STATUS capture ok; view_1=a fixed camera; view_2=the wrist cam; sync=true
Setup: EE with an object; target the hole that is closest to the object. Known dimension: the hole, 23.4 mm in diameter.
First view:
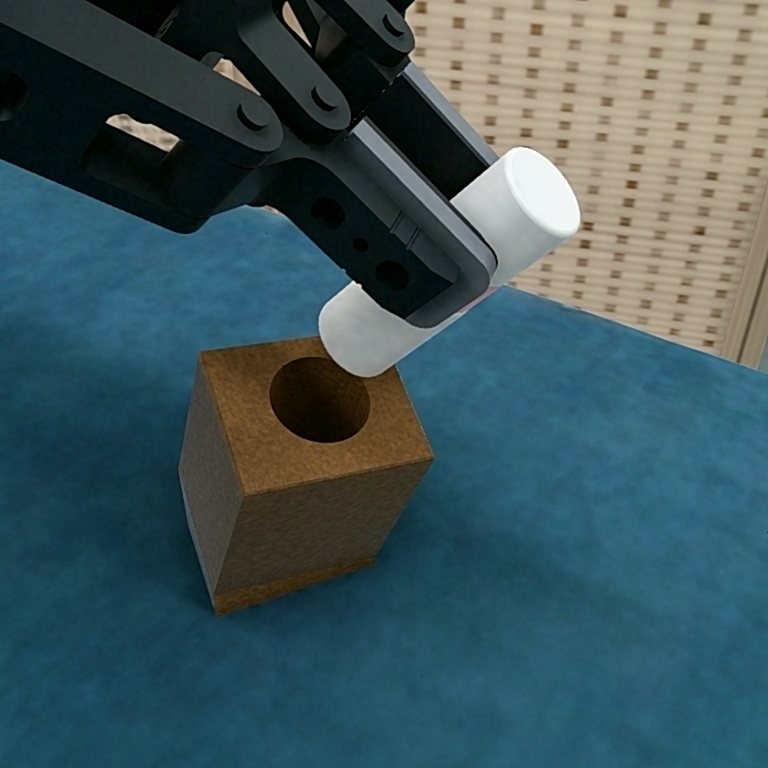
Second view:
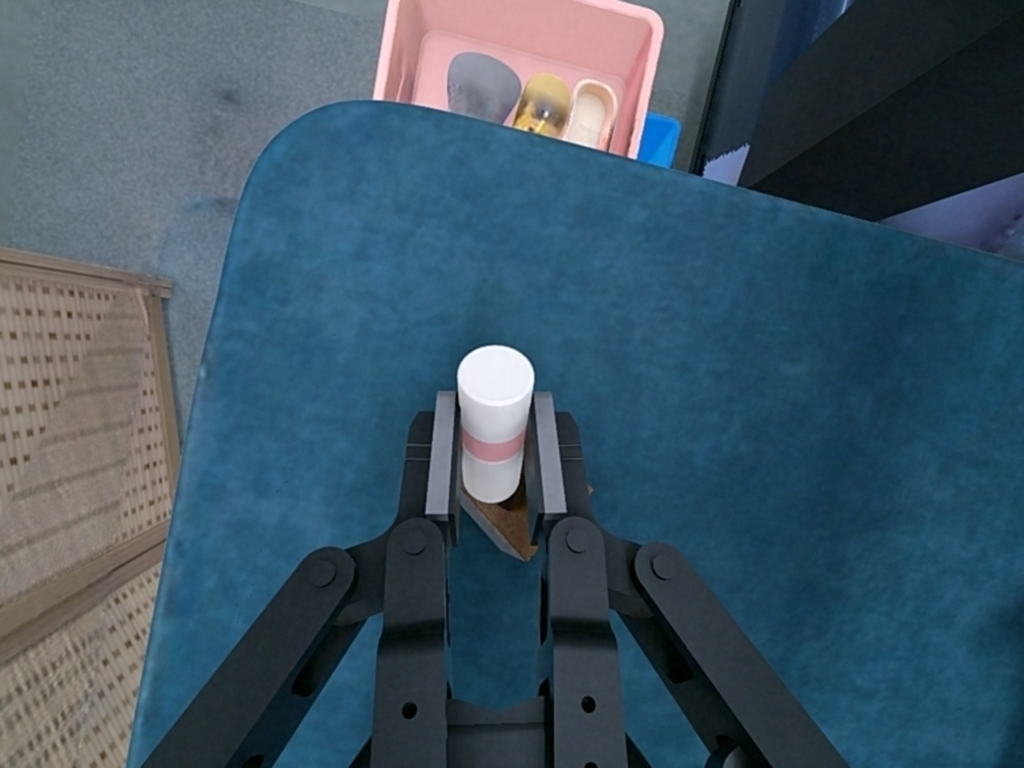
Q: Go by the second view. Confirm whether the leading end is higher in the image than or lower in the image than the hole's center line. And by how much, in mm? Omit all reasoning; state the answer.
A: 0.4 mm higher

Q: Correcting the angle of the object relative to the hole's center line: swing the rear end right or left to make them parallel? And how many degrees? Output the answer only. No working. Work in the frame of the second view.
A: 7° right

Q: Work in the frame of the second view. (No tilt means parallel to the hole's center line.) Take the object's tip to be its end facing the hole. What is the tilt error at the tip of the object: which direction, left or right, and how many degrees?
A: Right, 7°

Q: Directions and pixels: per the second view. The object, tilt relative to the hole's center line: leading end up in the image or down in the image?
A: down

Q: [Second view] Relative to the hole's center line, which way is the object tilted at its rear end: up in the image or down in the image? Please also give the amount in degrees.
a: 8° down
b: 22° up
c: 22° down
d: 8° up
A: b

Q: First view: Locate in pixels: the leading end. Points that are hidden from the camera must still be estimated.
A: [352, 339]

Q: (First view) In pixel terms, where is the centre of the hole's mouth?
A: [320, 398]

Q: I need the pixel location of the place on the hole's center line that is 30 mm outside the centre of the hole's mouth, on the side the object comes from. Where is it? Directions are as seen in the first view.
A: [351, 317]

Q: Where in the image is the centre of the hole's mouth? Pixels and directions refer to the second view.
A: [517, 480]

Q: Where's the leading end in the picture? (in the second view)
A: [491, 477]

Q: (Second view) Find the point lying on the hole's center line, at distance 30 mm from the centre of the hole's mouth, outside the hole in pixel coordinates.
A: [536, 474]

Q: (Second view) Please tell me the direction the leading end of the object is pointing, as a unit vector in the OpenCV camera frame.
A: [-0.06, 0.60, 0.80]

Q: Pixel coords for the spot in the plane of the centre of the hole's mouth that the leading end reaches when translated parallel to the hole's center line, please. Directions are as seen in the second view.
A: [487, 479]

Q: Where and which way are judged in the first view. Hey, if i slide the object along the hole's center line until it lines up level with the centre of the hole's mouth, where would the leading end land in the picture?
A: [342, 364]

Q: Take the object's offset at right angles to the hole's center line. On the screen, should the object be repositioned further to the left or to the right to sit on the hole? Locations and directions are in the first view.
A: It should be repositioned further to the left.
